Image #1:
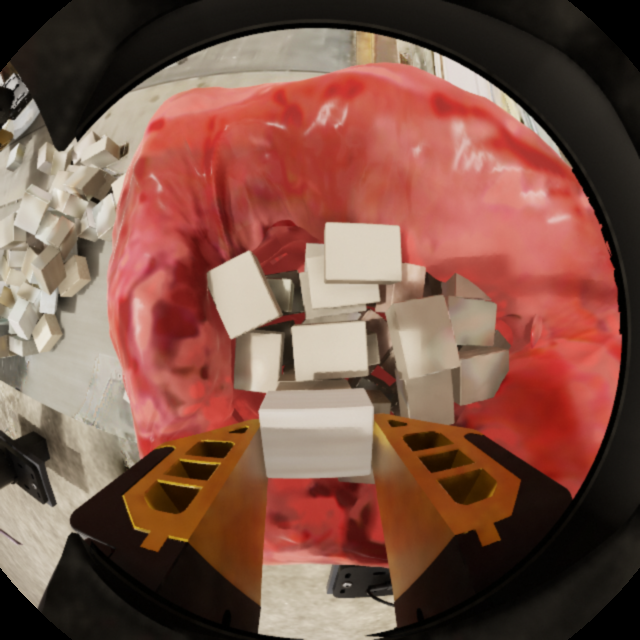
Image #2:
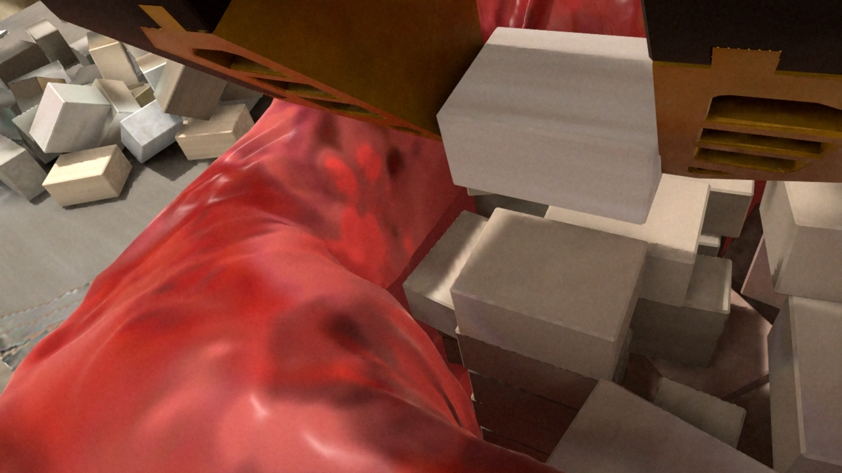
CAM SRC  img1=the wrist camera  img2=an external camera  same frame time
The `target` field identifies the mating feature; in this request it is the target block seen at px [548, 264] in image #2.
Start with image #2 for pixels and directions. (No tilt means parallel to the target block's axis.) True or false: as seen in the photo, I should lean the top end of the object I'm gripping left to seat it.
False

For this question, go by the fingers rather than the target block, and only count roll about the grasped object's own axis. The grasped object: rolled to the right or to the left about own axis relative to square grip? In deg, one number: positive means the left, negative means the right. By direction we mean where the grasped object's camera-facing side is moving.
+1.2

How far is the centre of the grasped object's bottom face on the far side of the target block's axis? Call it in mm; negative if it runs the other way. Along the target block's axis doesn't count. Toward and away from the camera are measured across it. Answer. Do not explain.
+6.8

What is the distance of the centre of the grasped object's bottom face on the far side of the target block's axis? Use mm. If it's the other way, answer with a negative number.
+6.8

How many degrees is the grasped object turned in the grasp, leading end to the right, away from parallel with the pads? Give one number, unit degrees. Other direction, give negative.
0.0

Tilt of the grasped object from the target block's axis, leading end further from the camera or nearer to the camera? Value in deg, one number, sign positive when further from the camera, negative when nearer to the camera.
+3.8

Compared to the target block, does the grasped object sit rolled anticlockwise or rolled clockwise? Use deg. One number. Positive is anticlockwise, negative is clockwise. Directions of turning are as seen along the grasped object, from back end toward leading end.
-0.7
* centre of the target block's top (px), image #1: (314, 417)
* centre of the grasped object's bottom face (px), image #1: (316, 422)
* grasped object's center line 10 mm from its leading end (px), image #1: (317, 435)
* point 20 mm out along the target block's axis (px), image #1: (315, 435)
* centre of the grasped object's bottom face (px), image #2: (565, 154)
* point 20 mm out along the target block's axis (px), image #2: (547, 197)
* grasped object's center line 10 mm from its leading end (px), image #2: (564, 113)
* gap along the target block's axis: 24.7 mm
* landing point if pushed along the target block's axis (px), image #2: (564, 241)
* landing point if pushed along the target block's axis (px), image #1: (315, 402)

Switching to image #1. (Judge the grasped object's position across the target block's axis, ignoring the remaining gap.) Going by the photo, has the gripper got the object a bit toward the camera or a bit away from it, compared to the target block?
A bit toward the camera, 7.5 mm.
